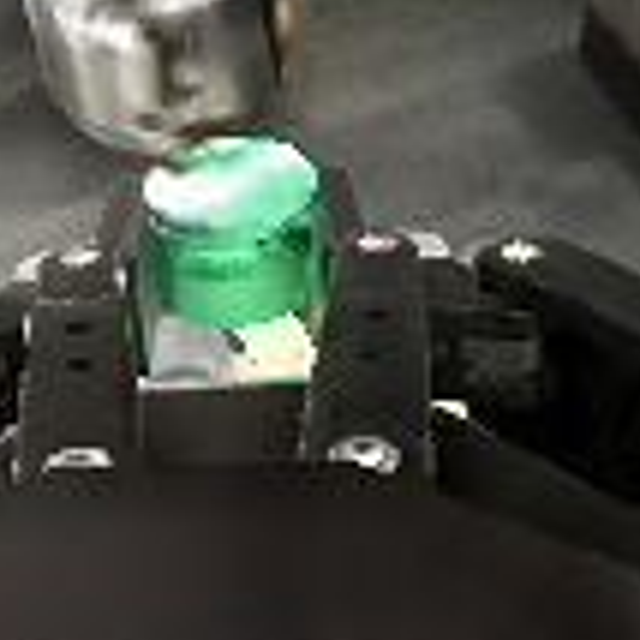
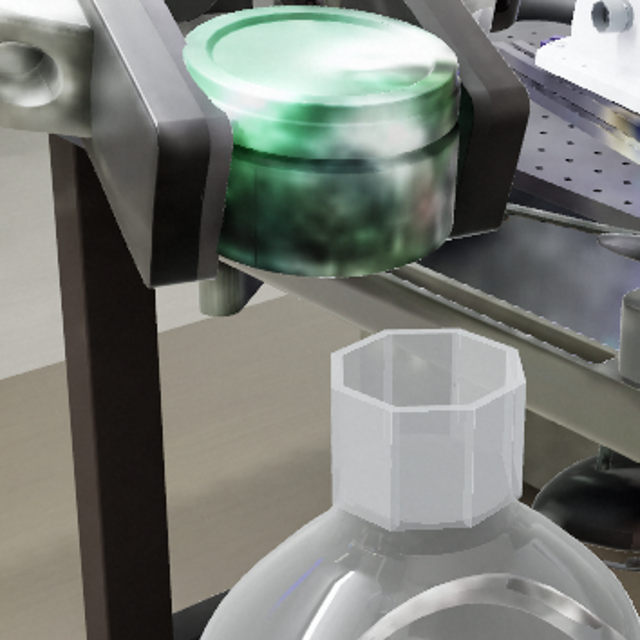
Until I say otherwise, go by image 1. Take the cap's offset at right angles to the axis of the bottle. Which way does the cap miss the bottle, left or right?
right
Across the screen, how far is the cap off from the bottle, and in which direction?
14.2 mm to the right
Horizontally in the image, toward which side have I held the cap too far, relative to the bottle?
The right.
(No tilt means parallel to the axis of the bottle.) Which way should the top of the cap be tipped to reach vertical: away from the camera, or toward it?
toward
